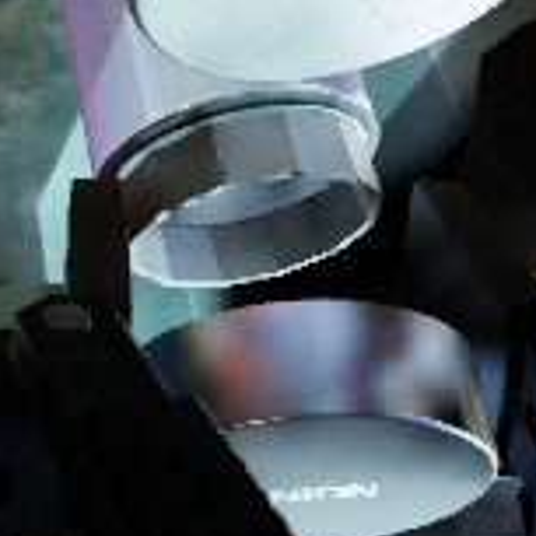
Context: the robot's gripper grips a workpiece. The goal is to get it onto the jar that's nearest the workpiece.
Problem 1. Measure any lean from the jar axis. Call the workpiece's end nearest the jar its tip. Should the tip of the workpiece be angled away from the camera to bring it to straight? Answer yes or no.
no
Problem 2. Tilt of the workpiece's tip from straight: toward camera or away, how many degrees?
Away, 8°
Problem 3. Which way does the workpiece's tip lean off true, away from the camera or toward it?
Away
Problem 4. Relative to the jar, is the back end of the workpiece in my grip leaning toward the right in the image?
No
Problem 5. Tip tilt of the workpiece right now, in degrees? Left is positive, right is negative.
-7°
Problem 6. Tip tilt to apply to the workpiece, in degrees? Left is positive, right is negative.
+7°
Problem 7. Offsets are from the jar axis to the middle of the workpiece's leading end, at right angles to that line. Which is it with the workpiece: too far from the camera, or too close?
Too close to the camera, 14.3 mm.
